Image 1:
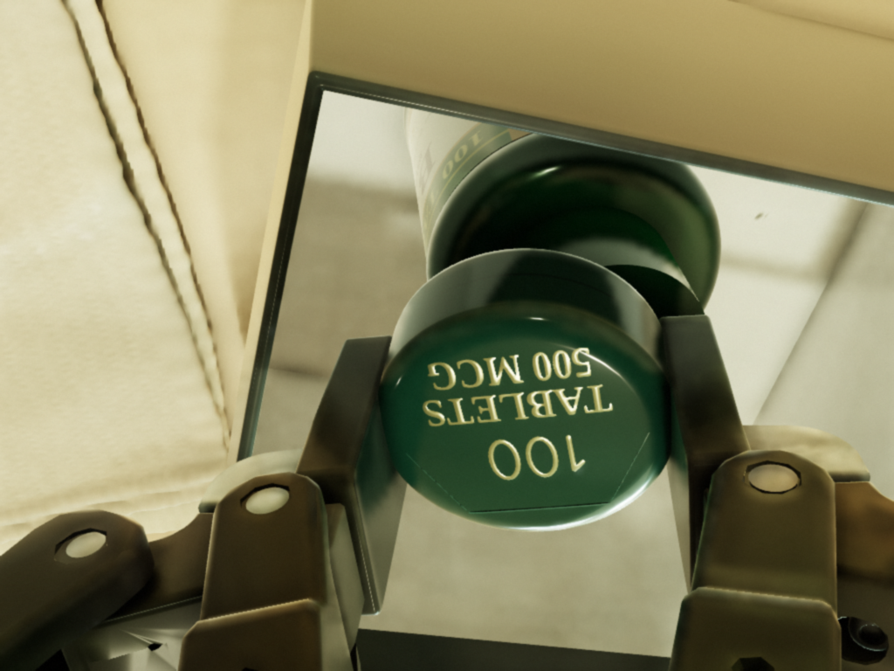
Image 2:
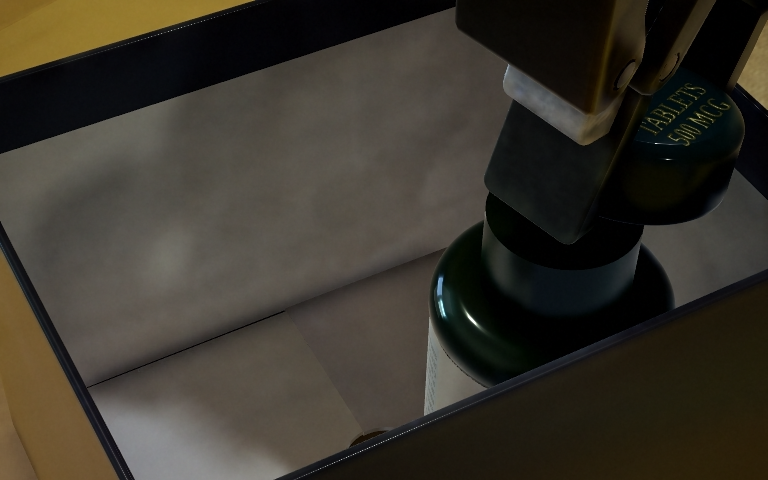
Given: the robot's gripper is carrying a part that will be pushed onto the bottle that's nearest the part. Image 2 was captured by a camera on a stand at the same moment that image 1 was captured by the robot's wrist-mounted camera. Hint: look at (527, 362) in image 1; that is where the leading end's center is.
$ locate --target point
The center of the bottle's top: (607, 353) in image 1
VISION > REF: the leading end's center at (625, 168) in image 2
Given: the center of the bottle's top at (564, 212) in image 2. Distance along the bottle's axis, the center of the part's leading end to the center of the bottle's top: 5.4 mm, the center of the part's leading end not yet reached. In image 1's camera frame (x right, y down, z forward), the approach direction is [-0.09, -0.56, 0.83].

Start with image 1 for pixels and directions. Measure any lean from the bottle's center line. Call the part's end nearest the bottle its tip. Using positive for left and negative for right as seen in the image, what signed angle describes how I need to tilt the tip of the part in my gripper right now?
12°
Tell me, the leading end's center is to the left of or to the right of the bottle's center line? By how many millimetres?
Left, 11.4 mm
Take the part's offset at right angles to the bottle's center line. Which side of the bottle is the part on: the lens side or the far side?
the lens side
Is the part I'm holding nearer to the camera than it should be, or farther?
It's nearer than it should be.
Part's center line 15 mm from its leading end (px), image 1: (523, 434)
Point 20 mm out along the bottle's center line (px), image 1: (641, 439)
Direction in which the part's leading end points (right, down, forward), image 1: [0.10, -0.60, 0.79]
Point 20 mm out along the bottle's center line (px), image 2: (576, 134)
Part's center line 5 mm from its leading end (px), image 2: (630, 147)
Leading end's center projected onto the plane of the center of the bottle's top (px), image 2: (621, 189)
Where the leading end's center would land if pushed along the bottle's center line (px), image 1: (522, 341)
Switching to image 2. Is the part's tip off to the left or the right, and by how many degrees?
The left, 4°
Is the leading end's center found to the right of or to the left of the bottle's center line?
Right
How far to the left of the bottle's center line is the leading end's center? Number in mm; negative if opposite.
-10.1
